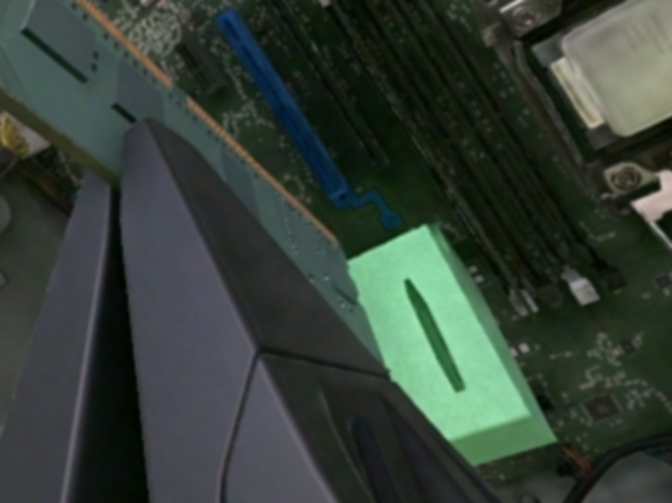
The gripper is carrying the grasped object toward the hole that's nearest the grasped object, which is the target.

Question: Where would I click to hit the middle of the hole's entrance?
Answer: (431, 330)
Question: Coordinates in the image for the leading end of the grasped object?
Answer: (360, 301)
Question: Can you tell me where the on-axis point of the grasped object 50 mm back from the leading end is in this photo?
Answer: (226, 187)
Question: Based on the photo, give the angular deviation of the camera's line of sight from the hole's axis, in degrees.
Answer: 23°
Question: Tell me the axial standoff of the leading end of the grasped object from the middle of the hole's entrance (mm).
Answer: 44.2 mm
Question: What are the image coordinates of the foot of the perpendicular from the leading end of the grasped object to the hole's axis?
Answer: (365, 266)
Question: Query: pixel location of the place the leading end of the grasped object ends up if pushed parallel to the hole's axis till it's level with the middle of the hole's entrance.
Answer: (429, 360)
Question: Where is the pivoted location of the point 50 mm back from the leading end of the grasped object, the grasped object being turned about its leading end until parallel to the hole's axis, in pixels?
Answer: (230, 188)
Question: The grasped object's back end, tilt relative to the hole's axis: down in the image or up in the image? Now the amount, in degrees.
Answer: Up, 1°
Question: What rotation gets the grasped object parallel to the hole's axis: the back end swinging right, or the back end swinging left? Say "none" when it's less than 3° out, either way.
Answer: none
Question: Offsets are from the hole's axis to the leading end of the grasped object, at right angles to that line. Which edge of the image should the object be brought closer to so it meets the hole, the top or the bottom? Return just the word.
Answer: top
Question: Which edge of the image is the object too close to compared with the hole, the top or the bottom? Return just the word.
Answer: bottom
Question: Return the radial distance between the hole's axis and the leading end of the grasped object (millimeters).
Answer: 7.9 mm
